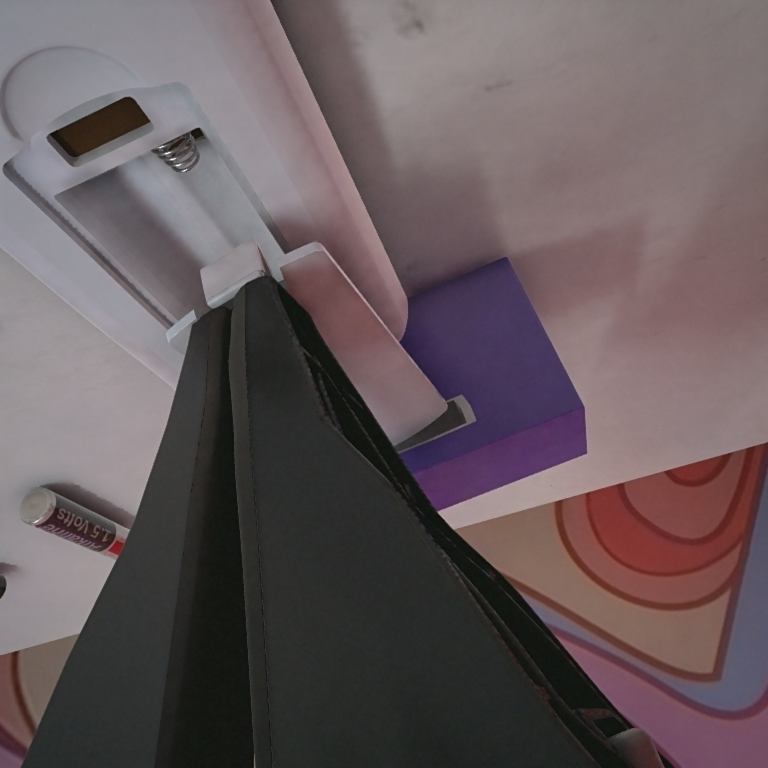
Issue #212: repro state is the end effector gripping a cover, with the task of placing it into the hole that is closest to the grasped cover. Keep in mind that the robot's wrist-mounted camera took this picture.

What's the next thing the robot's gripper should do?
Tilt the cover's rear end 5.5 degrees to the right and 2.2 degrees toward the top of the picture, pivoting on its leading end. Turn it 4.5 degrees clockwise, as seen from its rear end. Then slide it straight in.

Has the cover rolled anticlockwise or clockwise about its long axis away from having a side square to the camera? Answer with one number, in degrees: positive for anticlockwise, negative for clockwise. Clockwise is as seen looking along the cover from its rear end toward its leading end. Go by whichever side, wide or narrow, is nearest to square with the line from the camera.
-21.0

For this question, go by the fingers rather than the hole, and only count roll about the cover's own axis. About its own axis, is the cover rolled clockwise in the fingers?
no
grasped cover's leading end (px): [398, 437]
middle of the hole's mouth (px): [400, 436]
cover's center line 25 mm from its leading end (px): [350, 392]
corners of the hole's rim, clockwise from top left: [335, 447], [457, 398], [467, 424], [342, 474]
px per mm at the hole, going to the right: 4.6
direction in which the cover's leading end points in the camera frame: [0.37, 0.39, 0.84]

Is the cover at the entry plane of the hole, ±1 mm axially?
yes
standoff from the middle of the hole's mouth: 0.5 mm
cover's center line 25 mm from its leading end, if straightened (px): [362, 385]
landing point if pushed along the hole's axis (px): [399, 438]
